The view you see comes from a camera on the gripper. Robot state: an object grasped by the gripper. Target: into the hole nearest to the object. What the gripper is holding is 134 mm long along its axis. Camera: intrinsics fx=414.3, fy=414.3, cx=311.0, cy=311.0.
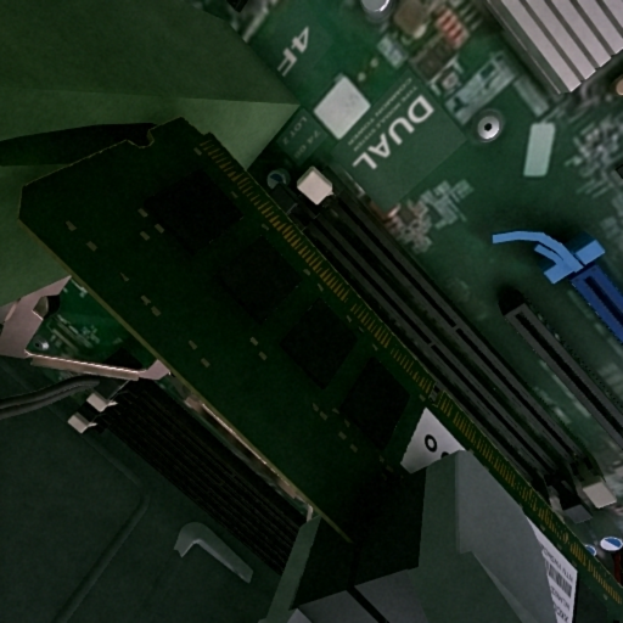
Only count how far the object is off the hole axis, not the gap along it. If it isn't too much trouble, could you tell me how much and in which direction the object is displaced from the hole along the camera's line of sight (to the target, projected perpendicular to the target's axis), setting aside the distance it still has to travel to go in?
2.5 mm toward the camera
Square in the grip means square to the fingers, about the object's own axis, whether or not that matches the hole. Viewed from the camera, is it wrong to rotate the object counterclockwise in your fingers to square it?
Yes
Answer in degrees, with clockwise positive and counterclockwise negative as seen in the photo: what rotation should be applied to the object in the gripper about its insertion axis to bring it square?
+22.3°
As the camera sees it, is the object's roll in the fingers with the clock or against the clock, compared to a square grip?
against the clock
